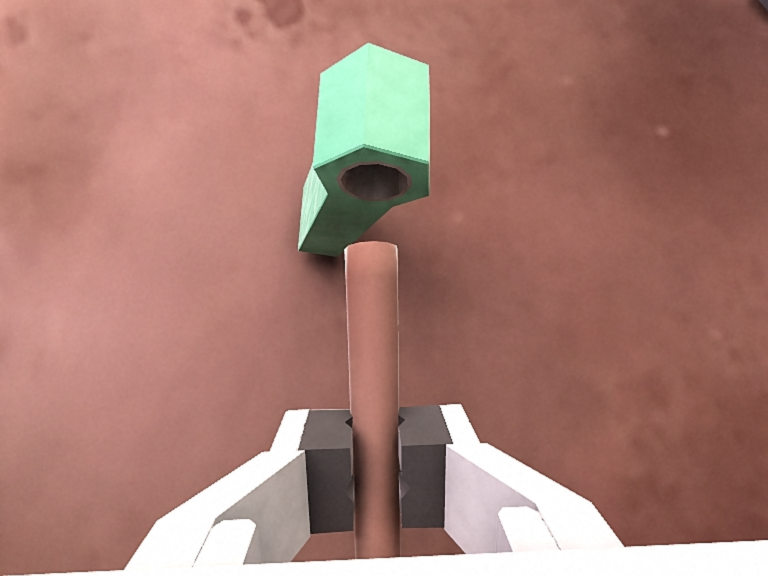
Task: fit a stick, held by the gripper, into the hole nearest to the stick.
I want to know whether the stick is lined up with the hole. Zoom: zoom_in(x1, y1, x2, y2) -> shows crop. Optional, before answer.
zoom_in(230, 90, 630, 490)
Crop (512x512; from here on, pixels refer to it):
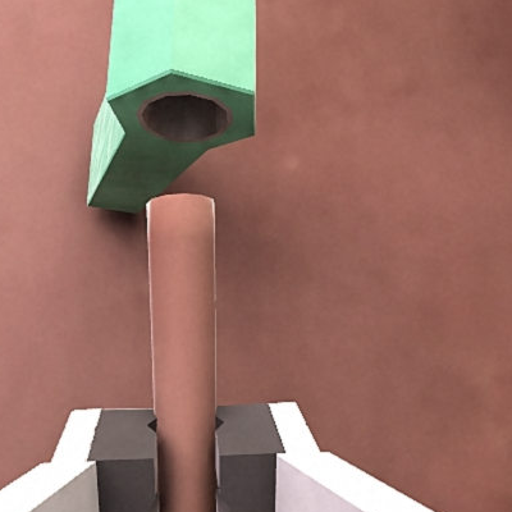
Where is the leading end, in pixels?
(180, 203)
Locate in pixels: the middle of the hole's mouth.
(185, 119)
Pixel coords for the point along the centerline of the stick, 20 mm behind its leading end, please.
(184, 319)
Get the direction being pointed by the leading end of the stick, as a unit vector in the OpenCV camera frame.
[-0.03, -0.98, 0.17]
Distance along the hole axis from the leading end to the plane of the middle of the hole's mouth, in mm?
20.4 mm
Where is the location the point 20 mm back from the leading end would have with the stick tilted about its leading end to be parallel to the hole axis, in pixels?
(175, 318)
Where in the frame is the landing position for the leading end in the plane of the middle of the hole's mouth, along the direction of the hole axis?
(185, 98)
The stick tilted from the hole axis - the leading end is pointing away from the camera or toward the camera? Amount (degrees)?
toward, 4 degrees
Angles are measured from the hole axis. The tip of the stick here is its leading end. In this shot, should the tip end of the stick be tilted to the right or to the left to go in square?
It should be tilted to the right.
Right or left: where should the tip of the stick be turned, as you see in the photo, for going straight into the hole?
right
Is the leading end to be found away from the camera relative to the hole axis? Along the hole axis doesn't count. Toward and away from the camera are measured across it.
no
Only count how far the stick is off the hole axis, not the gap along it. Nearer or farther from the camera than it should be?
nearer
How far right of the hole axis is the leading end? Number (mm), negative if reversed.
-0.2
